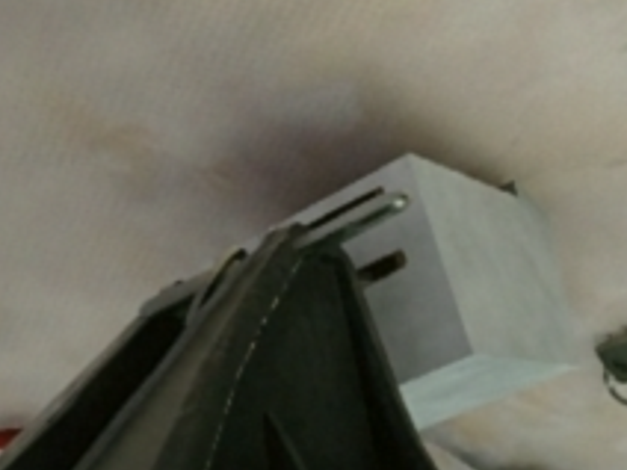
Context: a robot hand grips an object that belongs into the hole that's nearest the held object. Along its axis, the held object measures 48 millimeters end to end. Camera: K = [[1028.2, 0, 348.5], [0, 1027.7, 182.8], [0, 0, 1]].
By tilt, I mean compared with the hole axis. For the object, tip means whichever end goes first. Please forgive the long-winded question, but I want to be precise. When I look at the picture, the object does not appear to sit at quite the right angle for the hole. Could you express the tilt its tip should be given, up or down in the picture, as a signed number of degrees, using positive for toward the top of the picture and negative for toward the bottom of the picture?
-5.1°
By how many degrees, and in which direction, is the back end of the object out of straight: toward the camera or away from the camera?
3.6°, toward the camera
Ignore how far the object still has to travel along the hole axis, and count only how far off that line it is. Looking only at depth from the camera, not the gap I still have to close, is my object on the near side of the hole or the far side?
It's on the near side.
